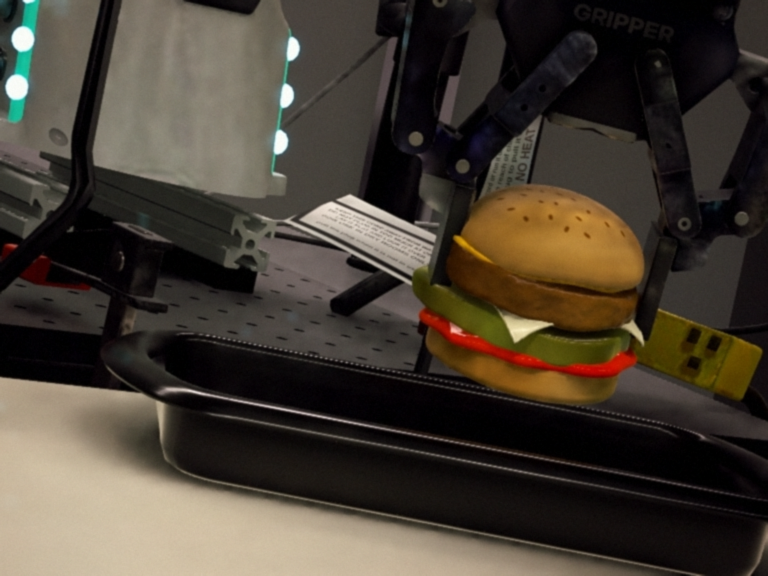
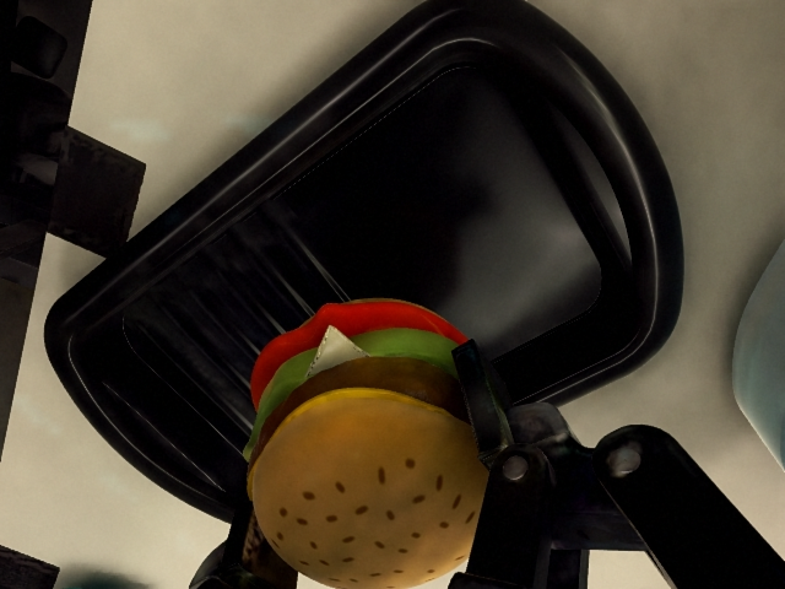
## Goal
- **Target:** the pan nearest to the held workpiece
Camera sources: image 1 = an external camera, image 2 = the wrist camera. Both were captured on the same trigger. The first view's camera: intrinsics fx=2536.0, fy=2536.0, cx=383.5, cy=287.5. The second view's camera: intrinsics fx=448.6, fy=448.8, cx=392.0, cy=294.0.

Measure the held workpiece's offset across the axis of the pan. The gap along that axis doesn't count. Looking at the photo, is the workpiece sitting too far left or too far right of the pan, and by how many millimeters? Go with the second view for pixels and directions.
Too far right, 17 mm
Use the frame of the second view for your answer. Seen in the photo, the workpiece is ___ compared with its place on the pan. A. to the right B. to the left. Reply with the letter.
A
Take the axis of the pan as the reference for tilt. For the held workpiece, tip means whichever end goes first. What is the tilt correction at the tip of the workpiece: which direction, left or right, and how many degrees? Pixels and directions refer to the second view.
Right, 8°
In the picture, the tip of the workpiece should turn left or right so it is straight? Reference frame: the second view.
right
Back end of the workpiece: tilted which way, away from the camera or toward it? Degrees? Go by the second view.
Away from the camera, 6°
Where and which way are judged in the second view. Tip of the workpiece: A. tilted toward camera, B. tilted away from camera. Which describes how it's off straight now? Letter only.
A
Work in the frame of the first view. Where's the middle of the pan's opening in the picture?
(463, 412)
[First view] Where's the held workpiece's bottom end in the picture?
(518, 368)
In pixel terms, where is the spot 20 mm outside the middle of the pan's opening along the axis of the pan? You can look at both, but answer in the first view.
(475, 358)
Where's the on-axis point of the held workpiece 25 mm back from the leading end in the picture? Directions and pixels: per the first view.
(536, 302)
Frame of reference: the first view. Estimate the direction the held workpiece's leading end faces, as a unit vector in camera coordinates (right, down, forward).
[-0.24, 0.93, 0.28]
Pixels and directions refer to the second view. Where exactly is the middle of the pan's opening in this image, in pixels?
(338, 343)
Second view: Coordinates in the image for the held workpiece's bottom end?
(377, 377)
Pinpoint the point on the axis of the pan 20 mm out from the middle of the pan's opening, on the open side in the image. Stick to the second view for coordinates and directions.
(328, 372)
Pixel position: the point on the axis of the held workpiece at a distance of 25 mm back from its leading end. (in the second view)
(379, 434)
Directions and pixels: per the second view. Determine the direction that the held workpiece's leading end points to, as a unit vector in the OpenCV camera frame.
[-0.05, -0.54, 0.84]
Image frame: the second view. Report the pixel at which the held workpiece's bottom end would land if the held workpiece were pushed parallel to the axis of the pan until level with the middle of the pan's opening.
(382, 347)
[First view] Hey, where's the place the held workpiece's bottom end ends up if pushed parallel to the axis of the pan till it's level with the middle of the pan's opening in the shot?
(505, 425)
